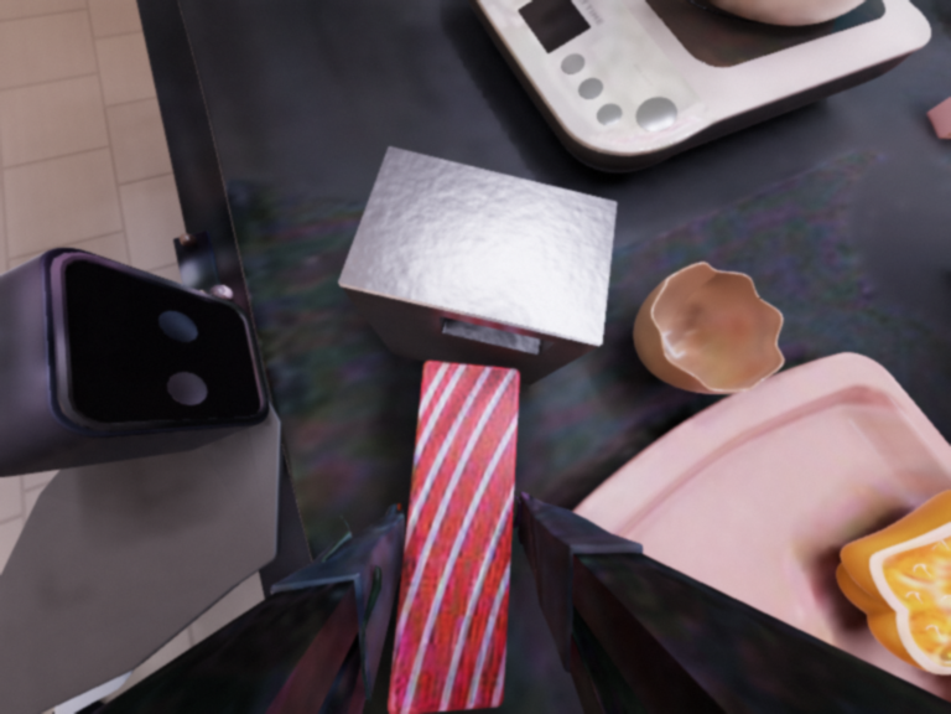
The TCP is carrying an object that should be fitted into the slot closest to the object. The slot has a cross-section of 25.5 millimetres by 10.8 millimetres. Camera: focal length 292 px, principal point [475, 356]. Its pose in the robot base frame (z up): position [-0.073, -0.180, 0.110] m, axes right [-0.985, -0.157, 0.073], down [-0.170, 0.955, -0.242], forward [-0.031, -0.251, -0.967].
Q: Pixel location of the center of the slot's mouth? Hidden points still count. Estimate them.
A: [493, 337]
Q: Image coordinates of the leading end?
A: [470, 366]
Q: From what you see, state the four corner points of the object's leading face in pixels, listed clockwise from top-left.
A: [424, 359], [520, 368], [510, 372], [424, 364]
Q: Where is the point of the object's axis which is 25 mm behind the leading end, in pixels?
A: [463, 463]
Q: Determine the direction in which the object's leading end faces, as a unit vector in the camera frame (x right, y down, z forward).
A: [0.08, -0.98, 0.16]
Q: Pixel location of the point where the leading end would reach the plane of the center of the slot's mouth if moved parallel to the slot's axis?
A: [474, 348]
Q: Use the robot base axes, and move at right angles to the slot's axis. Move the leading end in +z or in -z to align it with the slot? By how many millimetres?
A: 13 mm +z
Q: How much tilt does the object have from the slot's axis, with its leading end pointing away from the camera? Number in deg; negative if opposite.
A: -5
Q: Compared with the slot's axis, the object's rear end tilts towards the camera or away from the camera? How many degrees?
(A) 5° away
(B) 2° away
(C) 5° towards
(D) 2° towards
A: A
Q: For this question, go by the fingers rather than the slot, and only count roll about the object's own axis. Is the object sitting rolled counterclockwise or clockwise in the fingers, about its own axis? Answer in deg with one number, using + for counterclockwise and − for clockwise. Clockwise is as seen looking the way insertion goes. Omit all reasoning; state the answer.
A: -6
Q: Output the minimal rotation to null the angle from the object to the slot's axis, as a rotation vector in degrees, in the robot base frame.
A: [5, 0, -8]
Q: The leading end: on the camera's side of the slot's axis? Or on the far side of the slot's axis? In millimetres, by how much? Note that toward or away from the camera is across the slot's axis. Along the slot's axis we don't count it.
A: 13 mm to the far side
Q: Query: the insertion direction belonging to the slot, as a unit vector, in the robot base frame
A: [-0.05, -1.00, 0.00]
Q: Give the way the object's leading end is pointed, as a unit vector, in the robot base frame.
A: [0.09, -0.99, 0.08]
